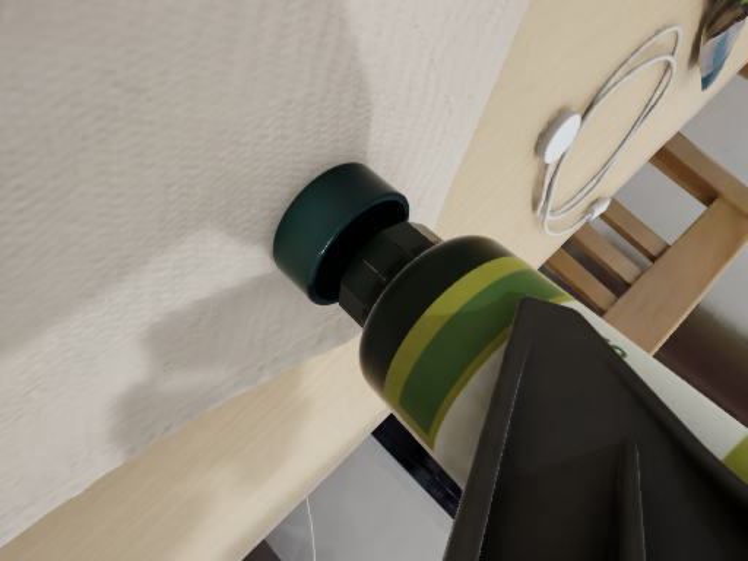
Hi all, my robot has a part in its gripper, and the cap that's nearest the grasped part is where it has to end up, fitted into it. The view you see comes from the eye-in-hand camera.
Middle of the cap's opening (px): (361, 251)
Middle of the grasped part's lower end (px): (386, 271)
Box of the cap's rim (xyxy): [314, 200, 405, 300]
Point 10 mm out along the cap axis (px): (386, 274)
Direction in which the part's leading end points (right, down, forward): [-0.62, -0.57, 0.54]
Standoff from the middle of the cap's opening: 7.6 mm
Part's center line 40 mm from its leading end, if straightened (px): (495, 367)
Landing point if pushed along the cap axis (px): (367, 255)
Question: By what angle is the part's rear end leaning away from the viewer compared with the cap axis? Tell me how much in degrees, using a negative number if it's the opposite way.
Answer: -10
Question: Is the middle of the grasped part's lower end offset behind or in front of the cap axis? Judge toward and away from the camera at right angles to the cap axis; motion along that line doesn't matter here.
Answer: Behind
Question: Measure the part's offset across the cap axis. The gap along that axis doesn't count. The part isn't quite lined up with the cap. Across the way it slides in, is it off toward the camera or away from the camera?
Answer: away
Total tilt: 10°
